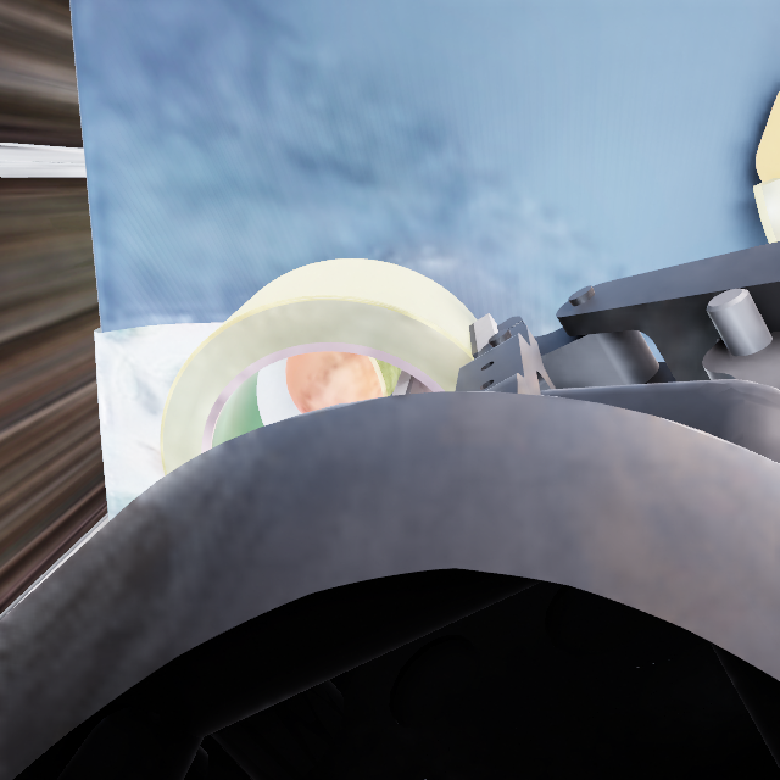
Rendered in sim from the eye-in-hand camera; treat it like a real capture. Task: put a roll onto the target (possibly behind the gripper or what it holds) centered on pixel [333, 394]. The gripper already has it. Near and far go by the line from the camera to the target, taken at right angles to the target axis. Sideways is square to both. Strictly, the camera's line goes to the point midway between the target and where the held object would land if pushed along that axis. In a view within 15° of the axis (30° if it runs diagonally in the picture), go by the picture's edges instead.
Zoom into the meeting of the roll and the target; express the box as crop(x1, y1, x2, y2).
crop(150, 170, 610, 630)
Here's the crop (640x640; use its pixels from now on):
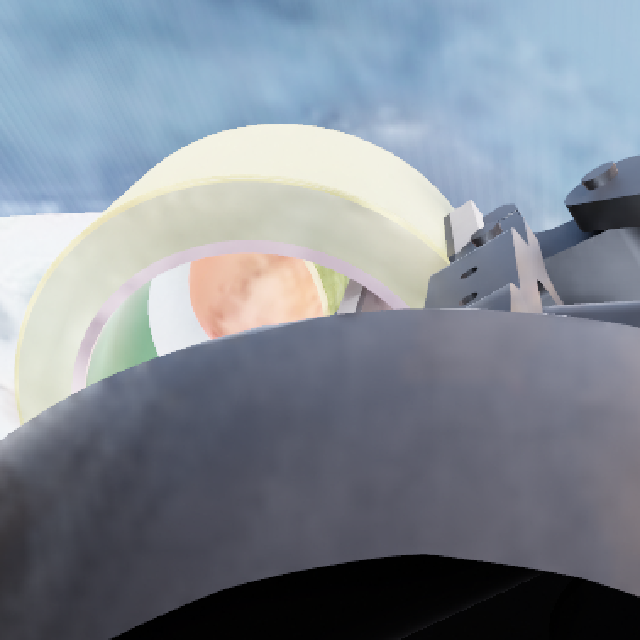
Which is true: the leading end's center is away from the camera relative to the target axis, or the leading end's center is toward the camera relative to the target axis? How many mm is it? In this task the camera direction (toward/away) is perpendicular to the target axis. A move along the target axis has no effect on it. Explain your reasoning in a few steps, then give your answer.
Leading end at (288, 323), target at (254, 312)
Gap along the axis ≈ 7.4 mm
Pushed straight on, it lands at (293, 313)
Its miss has a component of 16.2 px toward the camera
Scale that way ≈ 3.39 px/mm
Offset = 16.2 / 3.39 = 4.8 mm
Final answer: Toward, 4.8 mm
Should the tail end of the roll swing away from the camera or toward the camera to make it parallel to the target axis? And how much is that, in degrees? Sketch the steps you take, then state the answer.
If it were straight, the roll would be seen about 24° from end-on
It's seen about 26° from end-on
Its tail end leans 26 - 24 = 2° away from the camera, so its leading end points toward the camera
Final answer: Toward, 2°
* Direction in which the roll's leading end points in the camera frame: [0.06, -0.41, 0.91]
